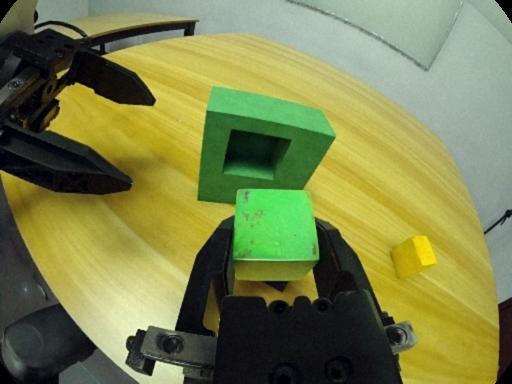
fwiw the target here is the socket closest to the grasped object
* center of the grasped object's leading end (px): (271, 208)
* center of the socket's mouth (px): (254, 157)
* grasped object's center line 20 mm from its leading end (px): (272, 239)
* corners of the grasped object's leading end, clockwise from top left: (236, 187), (310, 189), (297, 224), (239, 223)
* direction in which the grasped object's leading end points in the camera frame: [0.01, -0.80, 0.60]
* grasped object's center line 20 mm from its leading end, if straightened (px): (274, 238)
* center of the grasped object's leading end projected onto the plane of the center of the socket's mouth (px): (264, 155)

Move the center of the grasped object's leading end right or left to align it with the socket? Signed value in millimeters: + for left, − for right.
6.9

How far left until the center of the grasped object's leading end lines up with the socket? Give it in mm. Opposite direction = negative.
6.9

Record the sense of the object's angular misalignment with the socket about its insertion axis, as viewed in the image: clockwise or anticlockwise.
anticlockwise

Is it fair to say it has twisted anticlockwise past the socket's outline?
Yes

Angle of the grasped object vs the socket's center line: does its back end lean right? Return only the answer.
no

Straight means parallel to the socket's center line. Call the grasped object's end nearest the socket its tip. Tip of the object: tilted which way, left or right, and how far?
5° to the right

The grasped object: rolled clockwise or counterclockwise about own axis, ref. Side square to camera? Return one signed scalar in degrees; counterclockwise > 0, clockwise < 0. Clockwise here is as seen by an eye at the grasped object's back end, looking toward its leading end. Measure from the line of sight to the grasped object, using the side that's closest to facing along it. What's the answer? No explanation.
-6
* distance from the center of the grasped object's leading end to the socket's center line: 7.0 mm
